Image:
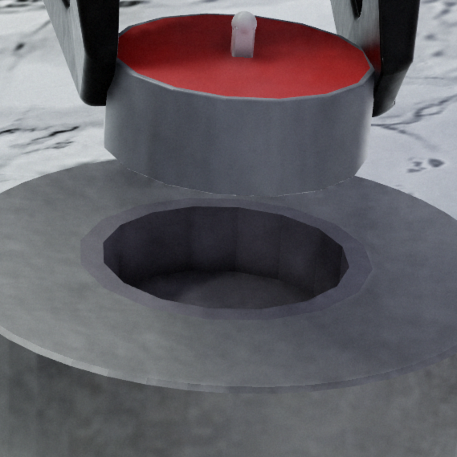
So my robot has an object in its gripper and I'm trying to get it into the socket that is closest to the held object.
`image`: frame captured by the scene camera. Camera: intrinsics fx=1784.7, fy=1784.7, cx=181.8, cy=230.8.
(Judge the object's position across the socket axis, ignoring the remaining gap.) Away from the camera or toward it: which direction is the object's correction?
Away from the camera.
